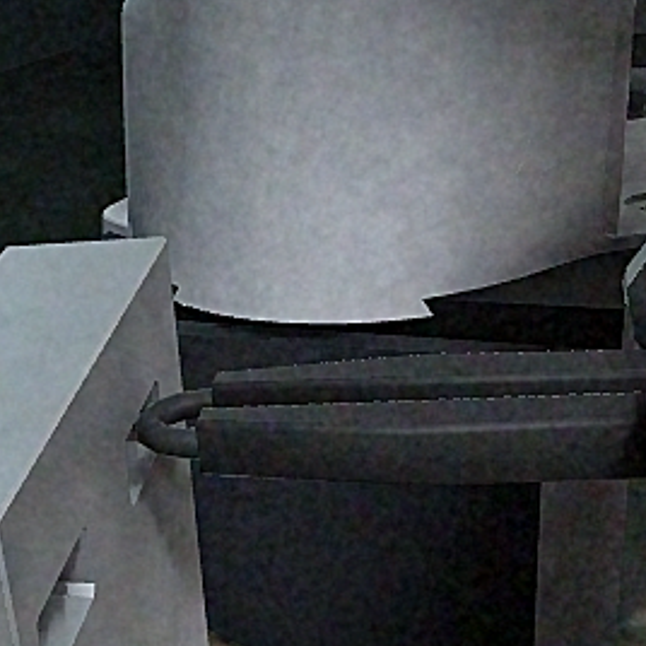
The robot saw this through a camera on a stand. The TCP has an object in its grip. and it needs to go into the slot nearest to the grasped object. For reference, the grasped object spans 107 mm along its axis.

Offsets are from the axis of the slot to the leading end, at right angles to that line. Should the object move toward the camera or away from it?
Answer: away

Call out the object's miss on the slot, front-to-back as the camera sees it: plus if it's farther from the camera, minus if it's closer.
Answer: -9.9 mm

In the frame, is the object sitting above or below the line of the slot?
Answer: Above

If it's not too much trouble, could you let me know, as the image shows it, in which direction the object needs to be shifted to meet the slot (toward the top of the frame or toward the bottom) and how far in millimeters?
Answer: Toward the bottom of the frame, 2.4 mm
